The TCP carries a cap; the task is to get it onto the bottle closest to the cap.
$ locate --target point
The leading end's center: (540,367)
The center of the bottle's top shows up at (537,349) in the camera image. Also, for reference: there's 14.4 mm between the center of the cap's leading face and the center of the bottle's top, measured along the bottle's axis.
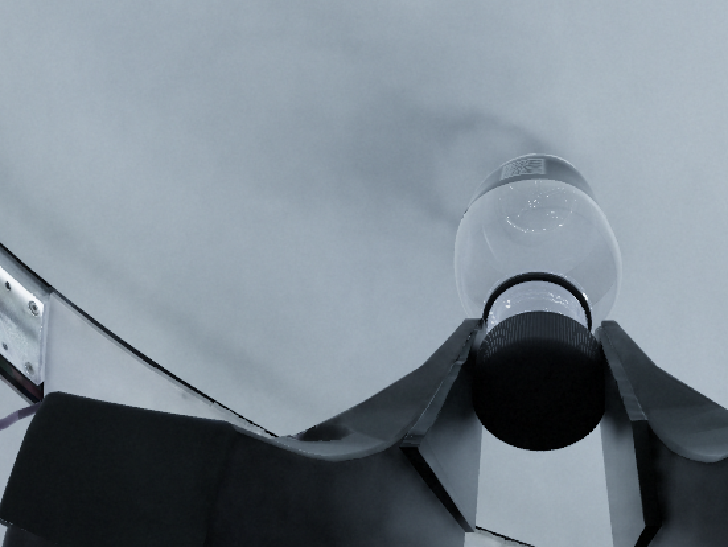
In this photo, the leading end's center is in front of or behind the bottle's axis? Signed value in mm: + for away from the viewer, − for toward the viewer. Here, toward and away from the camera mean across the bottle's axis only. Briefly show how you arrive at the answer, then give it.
Leading end at (540,367), bottle at (537,349)
Gap along the axis ≈ 14.4 mm
Pushed straight on, it lands at (539,338)
Its miss has a component of 10.8 px toward the viewer
Scale that way ≈ 3.39 px/mm
Offset = 10.8 / 3.39 = 3.2 mm
Final answer: -3.2
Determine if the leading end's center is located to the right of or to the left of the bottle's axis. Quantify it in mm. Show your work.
Leading end at (540,367), bottle at (537,349)
Gap along the axis ≈ 14.4 mm
Pushed straight on, it lands at (539,338)
Its miss has a component of 2.2 px to the right
Scale that way ≈ 3.91 px/mm
Offset = 2.2 / 3.91 = 0.6 mm
Final answer: right, 0.6 mm
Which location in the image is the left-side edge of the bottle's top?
(489,349)
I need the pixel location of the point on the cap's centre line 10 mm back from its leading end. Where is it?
(539,390)
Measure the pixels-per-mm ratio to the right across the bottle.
3.9
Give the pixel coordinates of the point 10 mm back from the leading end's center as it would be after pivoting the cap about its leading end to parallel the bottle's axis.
(540,390)
